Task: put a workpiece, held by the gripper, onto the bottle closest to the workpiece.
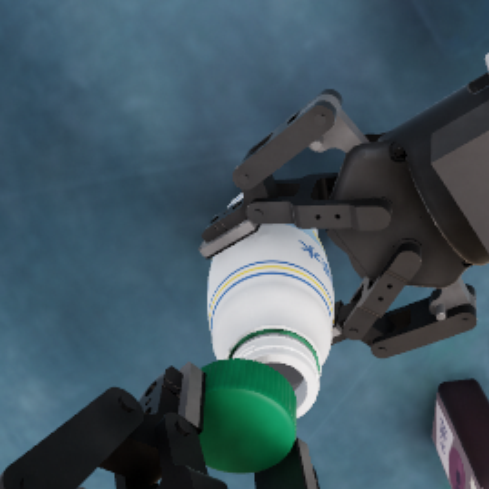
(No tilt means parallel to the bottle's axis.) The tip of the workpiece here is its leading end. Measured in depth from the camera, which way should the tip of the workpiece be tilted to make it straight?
Away from the camera
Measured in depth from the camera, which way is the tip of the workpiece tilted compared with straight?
Toward the camera
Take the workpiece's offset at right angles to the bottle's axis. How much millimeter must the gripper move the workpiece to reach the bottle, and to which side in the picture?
12.7 mm to the right
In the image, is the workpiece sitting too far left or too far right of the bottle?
Left
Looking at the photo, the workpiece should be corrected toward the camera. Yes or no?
No
